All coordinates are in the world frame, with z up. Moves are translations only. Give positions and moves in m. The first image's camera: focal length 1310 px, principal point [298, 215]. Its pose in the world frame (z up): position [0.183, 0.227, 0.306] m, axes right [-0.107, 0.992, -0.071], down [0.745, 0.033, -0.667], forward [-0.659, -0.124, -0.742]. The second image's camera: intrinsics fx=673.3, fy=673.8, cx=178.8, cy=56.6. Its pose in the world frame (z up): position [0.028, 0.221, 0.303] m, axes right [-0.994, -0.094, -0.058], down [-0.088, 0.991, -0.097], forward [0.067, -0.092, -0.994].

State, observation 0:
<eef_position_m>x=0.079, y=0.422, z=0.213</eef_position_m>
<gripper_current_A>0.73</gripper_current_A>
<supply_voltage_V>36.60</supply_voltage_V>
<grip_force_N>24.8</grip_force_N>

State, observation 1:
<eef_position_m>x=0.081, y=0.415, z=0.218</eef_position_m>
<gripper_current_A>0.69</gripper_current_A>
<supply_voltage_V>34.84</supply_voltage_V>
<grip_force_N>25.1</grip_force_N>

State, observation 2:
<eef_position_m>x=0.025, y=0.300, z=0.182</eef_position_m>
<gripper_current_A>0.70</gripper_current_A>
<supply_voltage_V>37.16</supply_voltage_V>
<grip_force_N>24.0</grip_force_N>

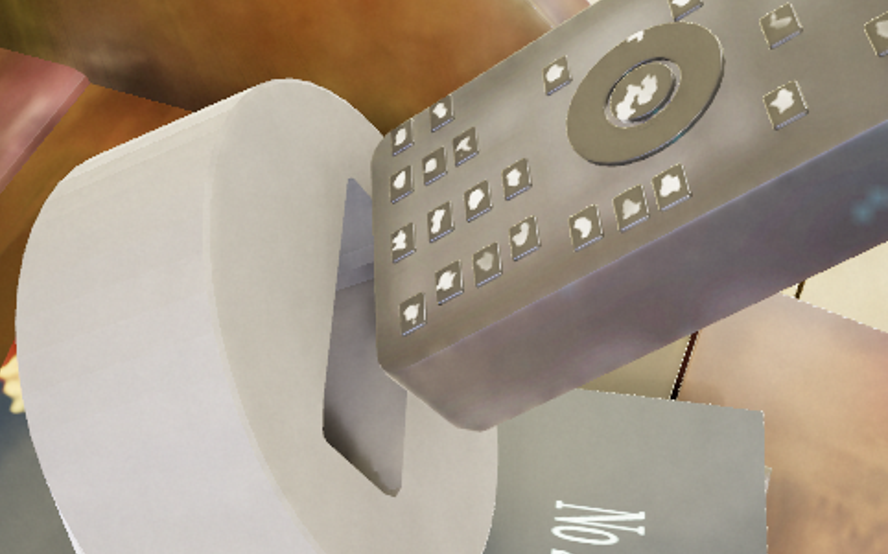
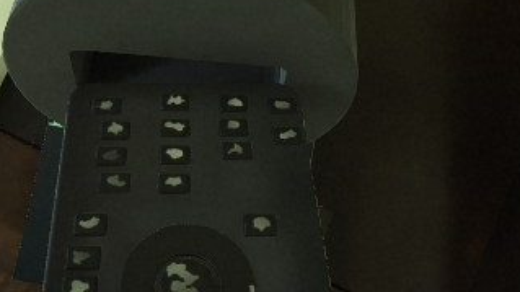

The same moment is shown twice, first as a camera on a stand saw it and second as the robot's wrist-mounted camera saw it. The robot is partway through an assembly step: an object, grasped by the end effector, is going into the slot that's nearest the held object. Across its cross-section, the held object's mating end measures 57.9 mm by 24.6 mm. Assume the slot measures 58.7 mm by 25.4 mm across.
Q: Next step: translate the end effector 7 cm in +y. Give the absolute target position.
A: x=0.025, y=0.370, z=0.182
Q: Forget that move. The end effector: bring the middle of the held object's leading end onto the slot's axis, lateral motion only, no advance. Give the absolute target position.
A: x=0.028, y=0.303, z=0.178
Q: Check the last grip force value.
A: 24.0 N
